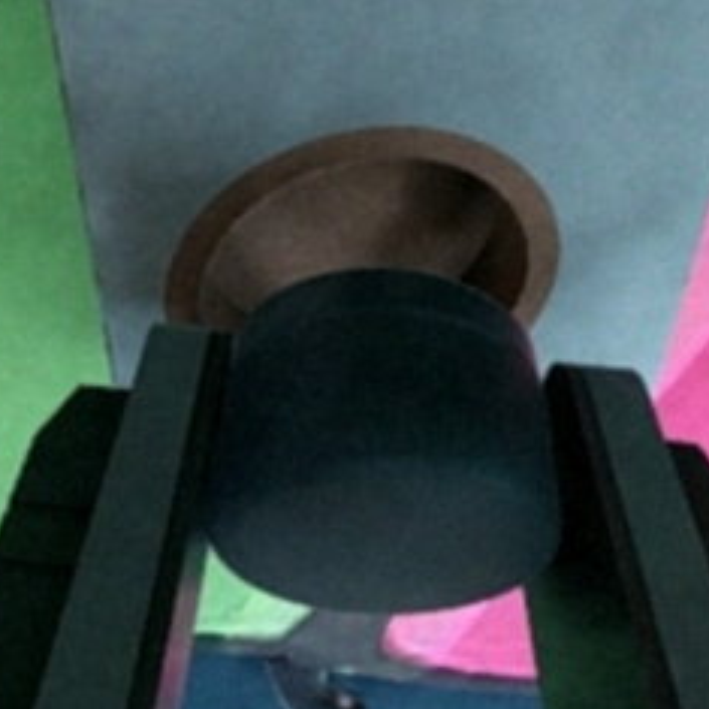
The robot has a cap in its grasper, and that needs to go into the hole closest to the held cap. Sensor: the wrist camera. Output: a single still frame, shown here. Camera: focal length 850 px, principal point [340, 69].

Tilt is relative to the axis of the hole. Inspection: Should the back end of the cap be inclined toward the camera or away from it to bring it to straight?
The back end should be inclined 6° toward the camera.
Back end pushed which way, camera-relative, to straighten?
Toward the camera.
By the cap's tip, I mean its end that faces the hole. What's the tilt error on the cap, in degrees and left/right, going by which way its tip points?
12° right
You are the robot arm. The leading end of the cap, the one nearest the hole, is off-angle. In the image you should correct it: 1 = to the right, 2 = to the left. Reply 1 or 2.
2
